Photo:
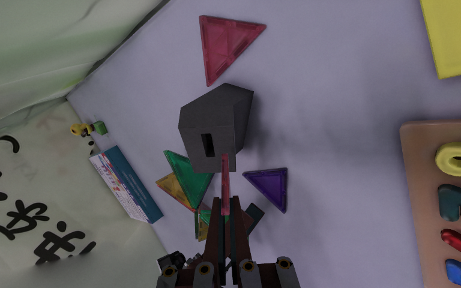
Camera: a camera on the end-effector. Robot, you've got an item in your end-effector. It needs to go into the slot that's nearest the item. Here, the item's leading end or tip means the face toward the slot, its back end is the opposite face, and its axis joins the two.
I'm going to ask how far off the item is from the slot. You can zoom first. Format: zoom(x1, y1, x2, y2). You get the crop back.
zoom(150, 80, 270, 200)
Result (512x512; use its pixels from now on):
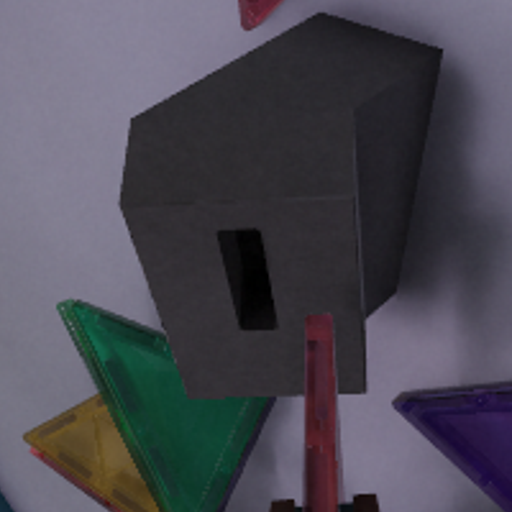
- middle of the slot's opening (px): (249, 283)
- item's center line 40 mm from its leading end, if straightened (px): (317, 486)
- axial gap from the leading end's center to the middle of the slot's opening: 10 mm
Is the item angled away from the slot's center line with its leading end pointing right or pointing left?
left
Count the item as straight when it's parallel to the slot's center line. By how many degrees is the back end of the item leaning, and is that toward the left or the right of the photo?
4°, toward the right.
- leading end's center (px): (318, 314)
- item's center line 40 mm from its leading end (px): (327, 502)
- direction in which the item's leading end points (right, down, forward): [-0.05, -0.97, 0.22]
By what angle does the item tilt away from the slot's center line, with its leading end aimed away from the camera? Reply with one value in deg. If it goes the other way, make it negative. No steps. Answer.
-22
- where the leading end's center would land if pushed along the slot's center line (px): (318, 277)
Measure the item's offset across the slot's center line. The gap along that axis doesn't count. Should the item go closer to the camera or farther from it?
Farther
